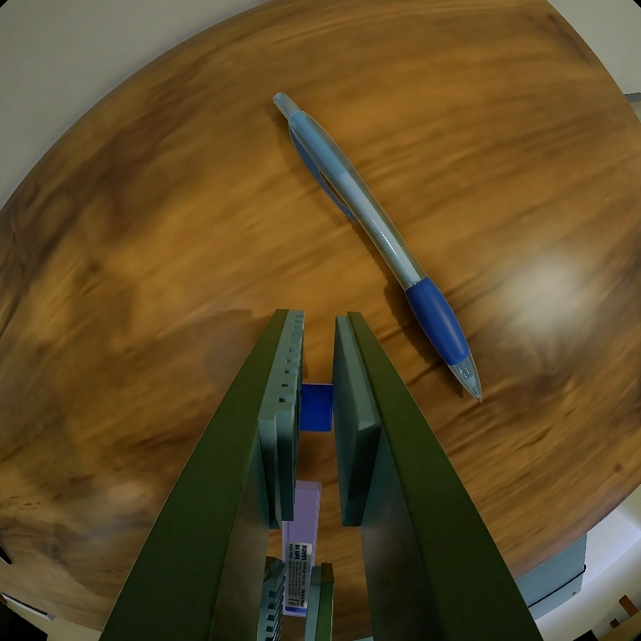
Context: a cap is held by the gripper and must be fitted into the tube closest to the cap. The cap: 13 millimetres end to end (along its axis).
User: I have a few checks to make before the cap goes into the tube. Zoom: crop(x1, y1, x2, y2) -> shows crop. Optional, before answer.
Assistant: crop(230, 340, 420, 530)
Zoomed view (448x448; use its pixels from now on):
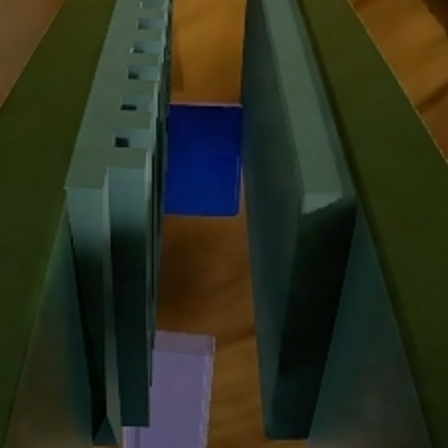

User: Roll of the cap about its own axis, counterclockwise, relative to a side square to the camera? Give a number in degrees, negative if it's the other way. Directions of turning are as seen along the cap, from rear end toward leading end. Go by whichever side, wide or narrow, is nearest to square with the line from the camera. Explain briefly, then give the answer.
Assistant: Across its leading end, its midline runs from (156, 211) to (238, 213)
Square to the camera, that would run from (156, 210) to (238, 214)
So it's rolled about 2° counterclockwise
=> 2

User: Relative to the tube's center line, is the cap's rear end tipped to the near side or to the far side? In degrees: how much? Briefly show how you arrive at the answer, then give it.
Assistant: If it were straight, the cap would be seen about 65° from end-on
It's seen about 76° from end-on
Its rear end leans 76 - 65 = 11° to the far side, so its leading end points to the near side
=> 11° to the far side

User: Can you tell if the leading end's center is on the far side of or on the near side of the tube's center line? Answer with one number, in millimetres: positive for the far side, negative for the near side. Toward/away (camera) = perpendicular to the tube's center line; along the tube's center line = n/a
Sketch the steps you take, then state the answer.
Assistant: Leading end at (197, 212), tube at (170, 341)
Gap along the axis ≈ 16.6 mm
Pushed straight in, it lands at (190, 330)
Its miss has a component of 12.3 px to the far side
Scale that way ≈ 4.5 px/mm
Offset = 12.3 / 4.5 = 2.7 mm
=> 2.7
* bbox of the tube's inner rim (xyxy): [127, 329, 210, 354]
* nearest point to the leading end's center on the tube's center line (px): (176, 221)
